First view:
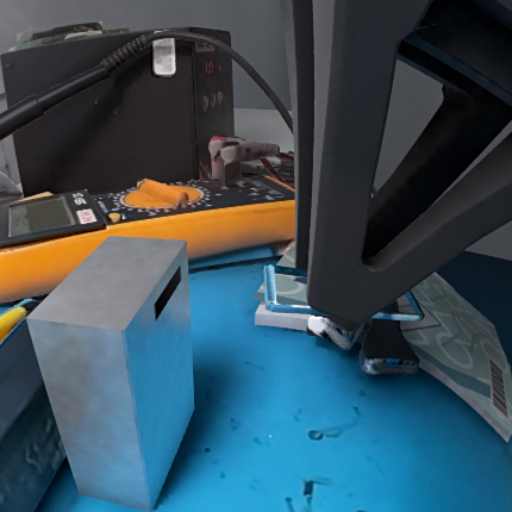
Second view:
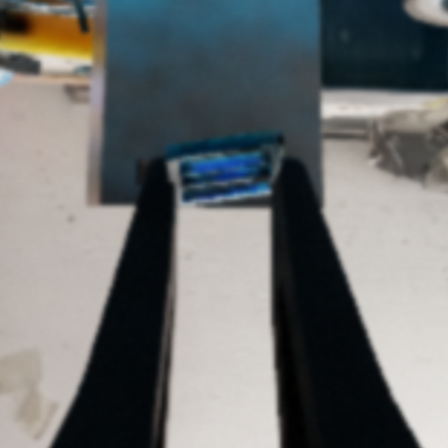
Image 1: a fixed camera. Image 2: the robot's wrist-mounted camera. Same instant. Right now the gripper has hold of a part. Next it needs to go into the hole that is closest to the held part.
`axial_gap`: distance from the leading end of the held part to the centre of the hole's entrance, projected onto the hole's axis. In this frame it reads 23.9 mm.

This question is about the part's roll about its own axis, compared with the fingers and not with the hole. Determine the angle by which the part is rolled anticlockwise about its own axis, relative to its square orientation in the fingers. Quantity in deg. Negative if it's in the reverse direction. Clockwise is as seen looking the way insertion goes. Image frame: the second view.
7.9
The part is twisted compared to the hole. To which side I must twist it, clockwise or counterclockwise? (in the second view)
Clockwise
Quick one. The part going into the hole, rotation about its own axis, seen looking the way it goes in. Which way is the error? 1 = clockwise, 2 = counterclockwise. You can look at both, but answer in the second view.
2
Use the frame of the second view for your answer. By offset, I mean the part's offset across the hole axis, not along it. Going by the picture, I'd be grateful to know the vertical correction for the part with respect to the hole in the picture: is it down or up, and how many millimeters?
Up, 4 mm
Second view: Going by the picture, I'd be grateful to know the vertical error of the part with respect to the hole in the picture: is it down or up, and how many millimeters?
Down, 4 mm
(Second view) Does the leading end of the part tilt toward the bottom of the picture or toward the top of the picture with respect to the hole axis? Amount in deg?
Down, 7.8°
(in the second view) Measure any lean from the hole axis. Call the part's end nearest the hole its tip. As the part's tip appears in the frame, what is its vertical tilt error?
Tip tilted down
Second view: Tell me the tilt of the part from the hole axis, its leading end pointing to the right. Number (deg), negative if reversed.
10.3
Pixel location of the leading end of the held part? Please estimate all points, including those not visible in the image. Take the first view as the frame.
(264, 286)
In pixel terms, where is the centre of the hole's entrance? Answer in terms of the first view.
(168, 291)
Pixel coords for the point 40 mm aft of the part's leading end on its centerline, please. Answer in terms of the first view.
(418, 311)
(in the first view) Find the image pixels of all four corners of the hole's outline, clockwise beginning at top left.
(179, 265), (180, 280), (156, 320), (154, 303)
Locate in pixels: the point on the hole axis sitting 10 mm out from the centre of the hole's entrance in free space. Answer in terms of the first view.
(207, 295)
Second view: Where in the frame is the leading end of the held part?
(224, 194)
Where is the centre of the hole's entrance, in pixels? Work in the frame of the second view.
(191, 173)
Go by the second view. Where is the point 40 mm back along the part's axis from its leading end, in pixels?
(256, 140)
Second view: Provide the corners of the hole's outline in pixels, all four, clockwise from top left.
(140, 160), (241, 162), (241, 186), (140, 184)
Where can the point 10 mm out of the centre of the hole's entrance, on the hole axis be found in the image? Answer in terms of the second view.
(204, 171)
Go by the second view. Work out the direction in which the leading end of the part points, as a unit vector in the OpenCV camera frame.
[-0.07, 0.35, 0.94]
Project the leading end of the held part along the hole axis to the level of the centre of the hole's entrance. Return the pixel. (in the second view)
(190, 195)
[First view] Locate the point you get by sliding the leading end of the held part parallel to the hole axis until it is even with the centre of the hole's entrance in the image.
(167, 276)
